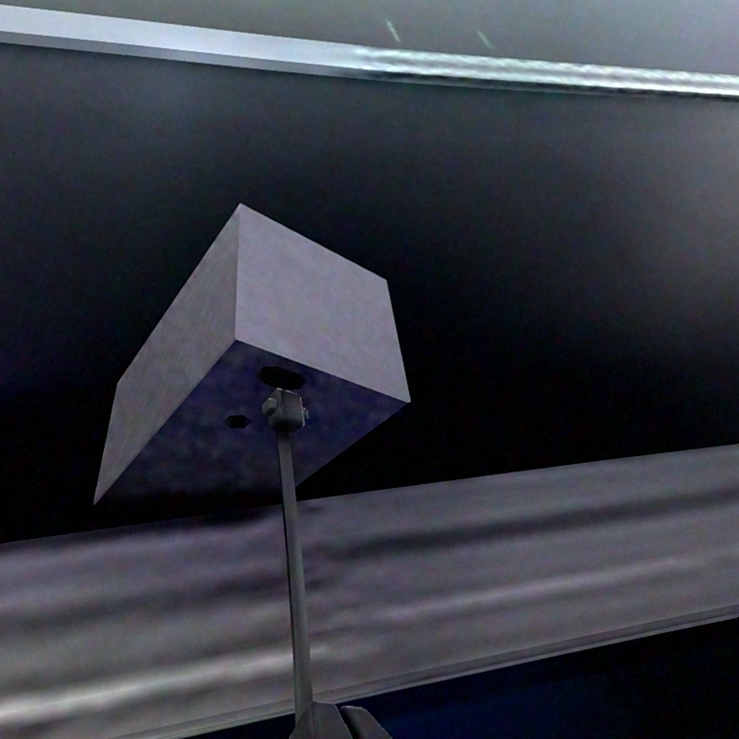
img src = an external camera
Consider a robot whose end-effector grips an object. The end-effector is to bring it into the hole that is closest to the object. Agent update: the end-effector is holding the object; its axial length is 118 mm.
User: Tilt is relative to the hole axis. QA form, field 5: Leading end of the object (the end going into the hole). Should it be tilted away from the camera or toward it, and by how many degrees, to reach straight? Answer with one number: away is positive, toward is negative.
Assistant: -4°

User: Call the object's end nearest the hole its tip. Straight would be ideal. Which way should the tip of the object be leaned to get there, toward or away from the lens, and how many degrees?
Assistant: Toward the lens, 4°

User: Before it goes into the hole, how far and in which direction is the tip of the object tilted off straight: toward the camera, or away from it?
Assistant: 4° away from the camera

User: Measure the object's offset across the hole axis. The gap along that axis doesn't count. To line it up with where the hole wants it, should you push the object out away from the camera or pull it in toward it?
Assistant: Push out

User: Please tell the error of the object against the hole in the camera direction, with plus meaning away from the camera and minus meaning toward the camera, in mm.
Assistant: -1 mm
